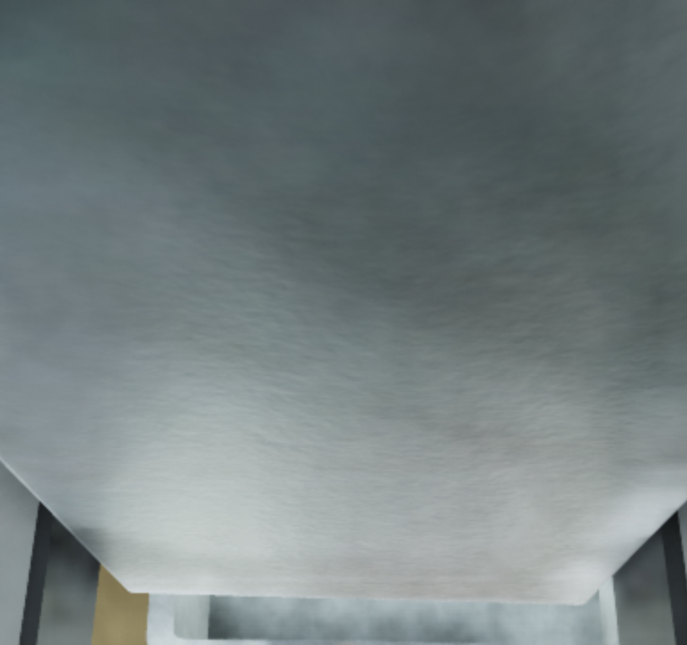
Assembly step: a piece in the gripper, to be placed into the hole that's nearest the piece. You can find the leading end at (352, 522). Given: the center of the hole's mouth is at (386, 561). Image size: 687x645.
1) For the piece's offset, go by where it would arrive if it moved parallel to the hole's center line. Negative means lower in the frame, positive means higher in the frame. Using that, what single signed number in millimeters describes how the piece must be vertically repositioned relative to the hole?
-2.0 mm
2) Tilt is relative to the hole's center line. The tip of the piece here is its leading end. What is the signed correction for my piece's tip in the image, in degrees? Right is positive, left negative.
4°
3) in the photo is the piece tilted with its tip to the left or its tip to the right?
left
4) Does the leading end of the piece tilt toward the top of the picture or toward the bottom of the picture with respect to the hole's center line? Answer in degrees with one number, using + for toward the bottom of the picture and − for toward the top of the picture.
1
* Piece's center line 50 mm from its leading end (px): (328, 382)
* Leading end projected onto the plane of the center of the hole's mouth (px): (364, 547)
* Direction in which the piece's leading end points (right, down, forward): [0.15, 0.39, 0.91]
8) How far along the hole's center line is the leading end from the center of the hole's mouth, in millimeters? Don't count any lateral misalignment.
Can't tell exactly when looking along the axis: probably 10 to 27 mm. A side view would help.
